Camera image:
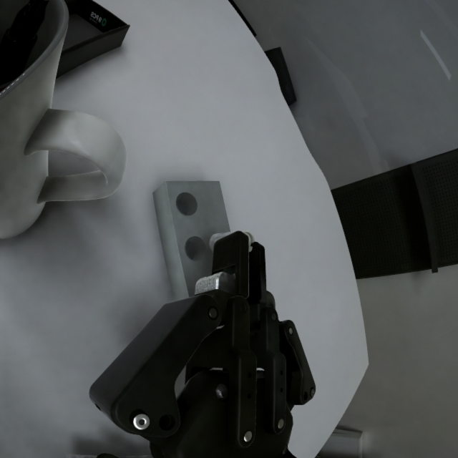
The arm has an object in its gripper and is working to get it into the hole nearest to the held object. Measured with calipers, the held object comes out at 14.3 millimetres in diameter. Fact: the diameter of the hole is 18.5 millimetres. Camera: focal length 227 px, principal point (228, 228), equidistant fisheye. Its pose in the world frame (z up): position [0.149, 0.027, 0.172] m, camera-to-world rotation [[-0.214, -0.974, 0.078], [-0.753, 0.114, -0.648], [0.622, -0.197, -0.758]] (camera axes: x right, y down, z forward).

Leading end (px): (217, 244)
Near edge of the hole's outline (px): (185, 251)
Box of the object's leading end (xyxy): [208, 233, 225, 254]
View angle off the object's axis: 40°
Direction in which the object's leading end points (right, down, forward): [-0.68, 0.11, 0.73]
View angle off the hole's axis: 31°
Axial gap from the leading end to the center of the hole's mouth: 20.9 mm
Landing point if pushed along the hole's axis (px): (201, 248)
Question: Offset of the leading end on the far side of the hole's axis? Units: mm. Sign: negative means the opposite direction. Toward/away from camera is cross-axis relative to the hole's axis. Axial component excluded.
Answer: 4.5
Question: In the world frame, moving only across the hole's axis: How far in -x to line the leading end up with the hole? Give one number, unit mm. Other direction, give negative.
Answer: -0.4
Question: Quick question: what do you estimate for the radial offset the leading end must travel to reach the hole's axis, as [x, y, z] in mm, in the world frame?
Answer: [0.4, 4.5, 0.0]
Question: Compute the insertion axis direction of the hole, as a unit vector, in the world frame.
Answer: [0.00, 0.00, -1.00]
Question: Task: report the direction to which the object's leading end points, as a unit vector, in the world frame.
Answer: [0.09, 0.05, -0.99]
